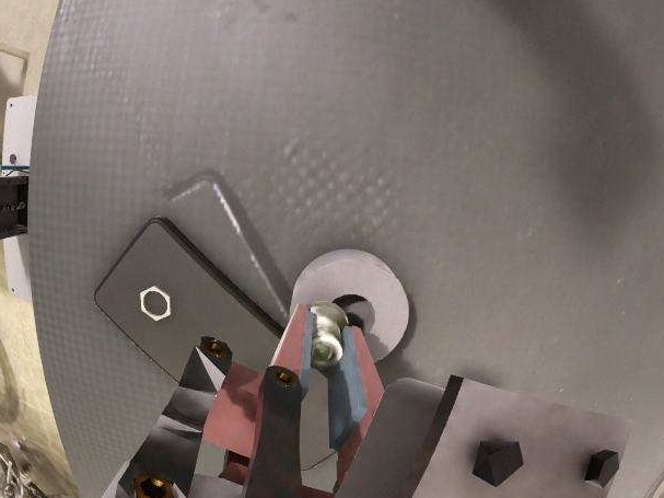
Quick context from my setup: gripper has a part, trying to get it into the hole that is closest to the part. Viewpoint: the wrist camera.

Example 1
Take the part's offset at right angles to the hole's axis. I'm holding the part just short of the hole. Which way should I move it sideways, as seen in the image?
Right.

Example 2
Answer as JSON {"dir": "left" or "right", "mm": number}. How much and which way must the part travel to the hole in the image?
{"dir": "right", "mm": 13.7}

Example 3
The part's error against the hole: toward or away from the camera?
Toward

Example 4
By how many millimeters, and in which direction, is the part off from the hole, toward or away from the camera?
2.5 mm toward the camera

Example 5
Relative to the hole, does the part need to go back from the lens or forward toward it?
Back from the lens, 2.5 mm.
